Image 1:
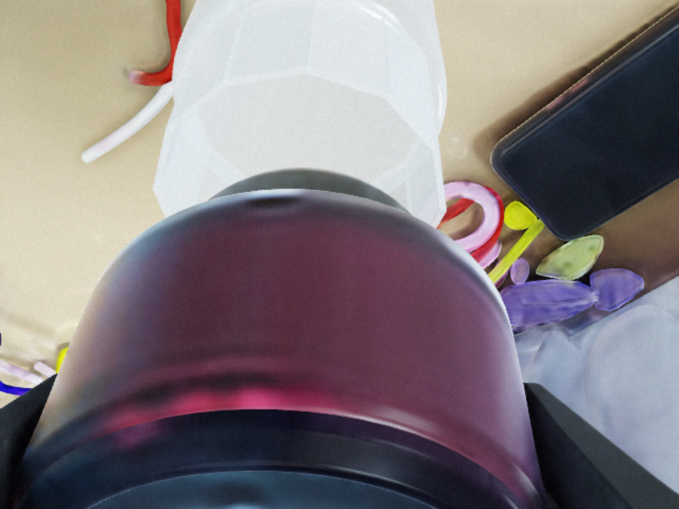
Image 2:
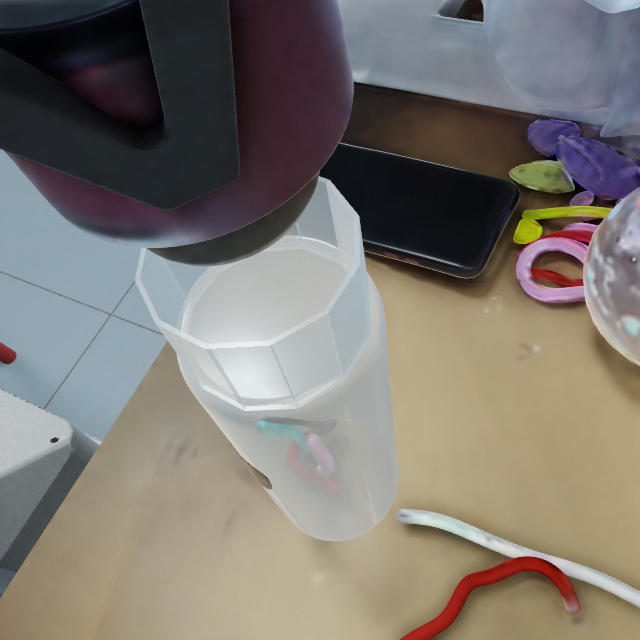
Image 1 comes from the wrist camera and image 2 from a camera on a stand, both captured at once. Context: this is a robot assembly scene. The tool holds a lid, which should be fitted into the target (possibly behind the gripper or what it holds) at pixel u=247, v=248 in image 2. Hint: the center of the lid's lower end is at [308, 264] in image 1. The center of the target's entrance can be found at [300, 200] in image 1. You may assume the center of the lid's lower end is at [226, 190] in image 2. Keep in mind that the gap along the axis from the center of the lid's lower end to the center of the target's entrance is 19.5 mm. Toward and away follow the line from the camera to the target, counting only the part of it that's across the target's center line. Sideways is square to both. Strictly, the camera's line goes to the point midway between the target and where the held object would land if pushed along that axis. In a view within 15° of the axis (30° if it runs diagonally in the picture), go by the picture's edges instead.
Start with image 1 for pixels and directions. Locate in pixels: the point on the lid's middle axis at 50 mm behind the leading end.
[287, 495]

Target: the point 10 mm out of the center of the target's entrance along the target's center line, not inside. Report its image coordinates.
[296, 230]

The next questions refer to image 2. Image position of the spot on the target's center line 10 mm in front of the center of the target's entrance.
[238, 224]

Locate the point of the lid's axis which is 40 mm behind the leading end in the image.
[156, 48]

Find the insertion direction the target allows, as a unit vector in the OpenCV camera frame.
[0.14, 0.51, 0.85]

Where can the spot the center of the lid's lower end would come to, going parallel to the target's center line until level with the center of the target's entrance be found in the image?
[246, 240]

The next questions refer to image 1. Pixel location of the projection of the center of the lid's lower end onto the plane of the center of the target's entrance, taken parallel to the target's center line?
[313, 201]

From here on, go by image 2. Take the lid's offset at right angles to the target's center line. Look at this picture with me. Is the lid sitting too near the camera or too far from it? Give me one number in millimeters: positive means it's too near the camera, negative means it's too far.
-3 mm

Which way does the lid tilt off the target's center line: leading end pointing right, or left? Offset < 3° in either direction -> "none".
Right

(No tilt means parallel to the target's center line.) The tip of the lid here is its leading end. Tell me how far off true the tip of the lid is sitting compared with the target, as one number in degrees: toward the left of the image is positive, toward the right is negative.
-4°

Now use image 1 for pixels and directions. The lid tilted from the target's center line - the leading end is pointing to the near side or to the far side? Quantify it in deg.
Far side, 4°

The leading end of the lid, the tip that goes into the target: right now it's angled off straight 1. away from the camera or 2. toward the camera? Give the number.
1

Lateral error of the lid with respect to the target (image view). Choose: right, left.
Right

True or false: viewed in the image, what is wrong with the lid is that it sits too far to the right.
True
